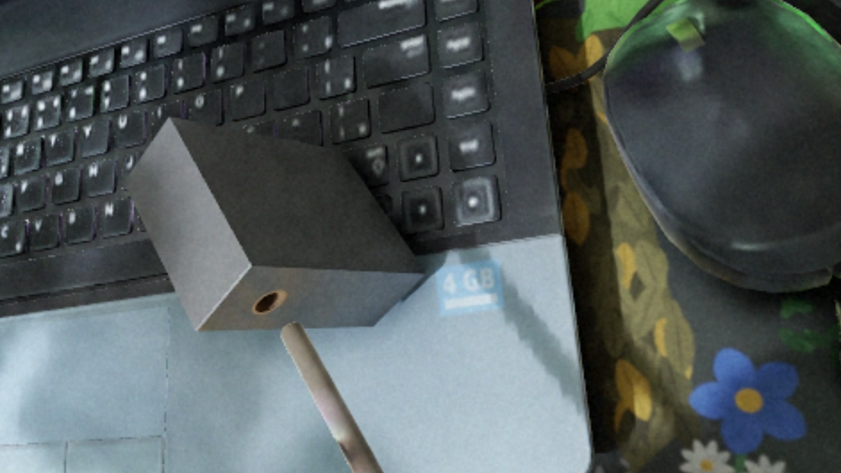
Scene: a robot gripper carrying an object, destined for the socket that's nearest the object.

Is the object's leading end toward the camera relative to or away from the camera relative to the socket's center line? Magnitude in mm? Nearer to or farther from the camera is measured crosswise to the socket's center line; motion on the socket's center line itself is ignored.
Toward, 4.3 mm

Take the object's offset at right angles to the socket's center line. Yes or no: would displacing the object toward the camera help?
No

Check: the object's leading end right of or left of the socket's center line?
Right

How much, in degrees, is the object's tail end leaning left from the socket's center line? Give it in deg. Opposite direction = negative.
0.5

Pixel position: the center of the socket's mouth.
[269, 302]

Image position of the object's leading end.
[289, 327]

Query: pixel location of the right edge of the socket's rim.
[283, 294]

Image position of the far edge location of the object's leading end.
[292, 332]

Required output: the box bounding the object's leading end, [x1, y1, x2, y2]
[278, 319, 300, 335]

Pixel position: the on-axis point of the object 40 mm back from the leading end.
[363, 463]

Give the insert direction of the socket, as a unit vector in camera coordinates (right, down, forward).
[-0.44, -0.71, 0.55]

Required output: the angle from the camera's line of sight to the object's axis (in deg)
64.9°

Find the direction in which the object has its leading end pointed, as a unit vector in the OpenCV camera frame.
[-0.43, -0.70, 0.56]

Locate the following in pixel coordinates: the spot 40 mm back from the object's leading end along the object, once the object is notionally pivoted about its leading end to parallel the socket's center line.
[365, 463]

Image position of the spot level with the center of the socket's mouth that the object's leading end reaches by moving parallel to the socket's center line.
[270, 293]

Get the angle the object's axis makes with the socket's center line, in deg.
0.9°
